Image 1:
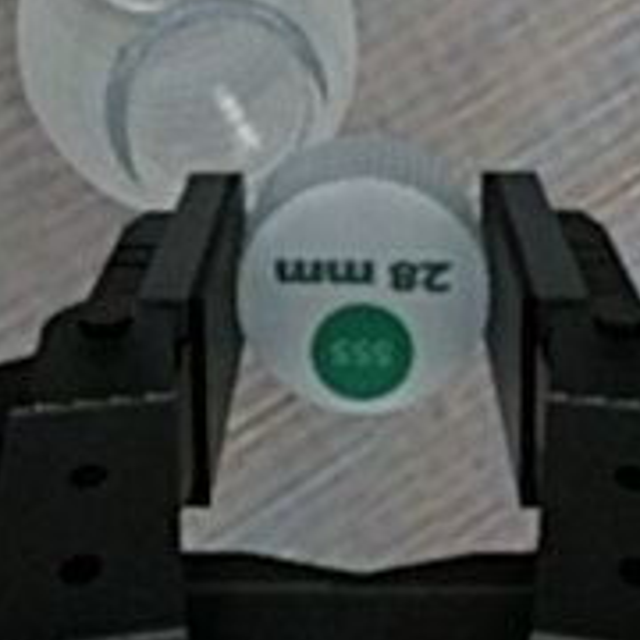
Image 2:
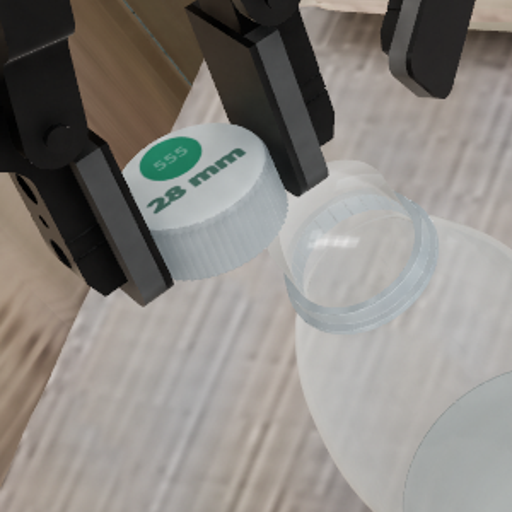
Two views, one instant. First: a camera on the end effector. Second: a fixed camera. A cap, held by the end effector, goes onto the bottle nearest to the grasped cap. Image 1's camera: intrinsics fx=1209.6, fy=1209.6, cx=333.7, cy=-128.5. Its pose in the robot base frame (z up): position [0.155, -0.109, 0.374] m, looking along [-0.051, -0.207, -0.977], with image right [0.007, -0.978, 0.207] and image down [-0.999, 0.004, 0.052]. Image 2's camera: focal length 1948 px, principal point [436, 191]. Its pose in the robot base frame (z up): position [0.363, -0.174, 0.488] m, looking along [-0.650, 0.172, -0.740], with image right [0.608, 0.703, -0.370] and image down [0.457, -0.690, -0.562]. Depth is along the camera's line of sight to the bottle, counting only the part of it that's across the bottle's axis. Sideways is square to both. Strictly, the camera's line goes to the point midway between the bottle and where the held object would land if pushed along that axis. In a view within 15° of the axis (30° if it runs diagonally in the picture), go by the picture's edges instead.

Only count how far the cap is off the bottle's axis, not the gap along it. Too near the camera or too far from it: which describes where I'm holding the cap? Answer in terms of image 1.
Too far from it.

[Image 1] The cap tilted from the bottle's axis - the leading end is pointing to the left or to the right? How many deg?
Right, 13°

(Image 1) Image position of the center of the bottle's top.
[231, 136]

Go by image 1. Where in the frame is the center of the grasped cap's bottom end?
[362, 249]

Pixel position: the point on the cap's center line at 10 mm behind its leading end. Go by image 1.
[362, 284]

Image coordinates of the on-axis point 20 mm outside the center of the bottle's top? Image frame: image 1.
[253, 183]

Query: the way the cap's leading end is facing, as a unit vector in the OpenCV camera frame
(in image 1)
[0.02, -0.11, 0.99]

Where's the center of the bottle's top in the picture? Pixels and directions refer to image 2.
[326, 215]

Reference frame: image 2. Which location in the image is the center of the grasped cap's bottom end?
[211, 224]

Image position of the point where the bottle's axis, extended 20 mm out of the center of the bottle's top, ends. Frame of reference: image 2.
[281, 154]

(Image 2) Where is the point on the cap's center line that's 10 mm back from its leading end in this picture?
[194, 185]

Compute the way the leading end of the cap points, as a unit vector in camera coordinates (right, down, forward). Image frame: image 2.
[0.24, 0.73, 0.64]

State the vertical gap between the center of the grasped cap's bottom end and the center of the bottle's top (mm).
6 mm

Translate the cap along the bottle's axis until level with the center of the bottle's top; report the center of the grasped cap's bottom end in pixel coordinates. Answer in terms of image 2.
[224, 240]

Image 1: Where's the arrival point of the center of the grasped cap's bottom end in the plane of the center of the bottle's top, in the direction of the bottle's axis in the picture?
[352, 233]
